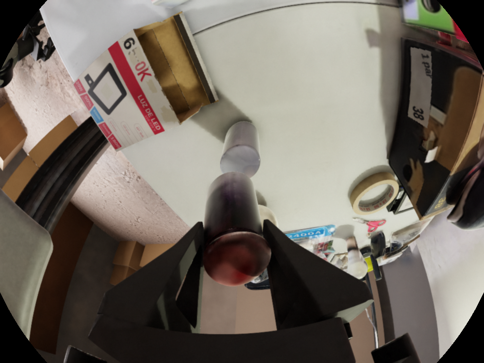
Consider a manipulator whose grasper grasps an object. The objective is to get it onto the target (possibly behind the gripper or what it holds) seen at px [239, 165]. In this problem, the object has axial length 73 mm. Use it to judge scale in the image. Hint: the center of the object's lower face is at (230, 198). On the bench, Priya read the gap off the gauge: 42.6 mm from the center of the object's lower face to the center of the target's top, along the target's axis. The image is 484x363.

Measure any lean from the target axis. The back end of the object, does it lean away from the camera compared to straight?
No

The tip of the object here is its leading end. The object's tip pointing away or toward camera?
away

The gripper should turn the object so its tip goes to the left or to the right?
So the tip goes to the right.

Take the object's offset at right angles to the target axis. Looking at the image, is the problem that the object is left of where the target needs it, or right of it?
It's left of it.

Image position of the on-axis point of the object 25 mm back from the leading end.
(231, 217)

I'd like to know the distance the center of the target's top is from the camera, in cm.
18.1 cm

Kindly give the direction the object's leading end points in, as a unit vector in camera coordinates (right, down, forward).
[-0.08, -0.47, 0.88]

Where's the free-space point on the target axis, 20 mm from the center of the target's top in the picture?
(238, 179)

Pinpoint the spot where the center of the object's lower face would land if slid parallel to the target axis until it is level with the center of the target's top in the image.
(233, 164)
